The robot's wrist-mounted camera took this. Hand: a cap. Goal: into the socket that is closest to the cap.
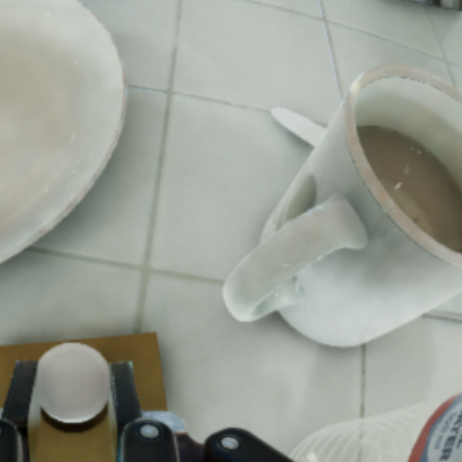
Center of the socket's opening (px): (73, 394)
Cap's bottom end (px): (72, 385)
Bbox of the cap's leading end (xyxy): [34, 348, 110, 423]
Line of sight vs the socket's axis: 8°
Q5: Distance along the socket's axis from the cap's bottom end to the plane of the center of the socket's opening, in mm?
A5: Unclear from nearly end-on: probably 15 to 36 mm. A look from the side would help.
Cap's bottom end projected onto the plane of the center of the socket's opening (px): (74, 395)
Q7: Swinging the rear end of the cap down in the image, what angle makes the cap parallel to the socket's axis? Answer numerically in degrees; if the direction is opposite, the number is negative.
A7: -3
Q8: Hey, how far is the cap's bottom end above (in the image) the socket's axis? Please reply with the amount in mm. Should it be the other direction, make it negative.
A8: -0.5
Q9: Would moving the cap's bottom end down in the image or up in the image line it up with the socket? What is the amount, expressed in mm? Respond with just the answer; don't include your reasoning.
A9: 0.5 mm up
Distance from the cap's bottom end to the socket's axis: 0.7 mm
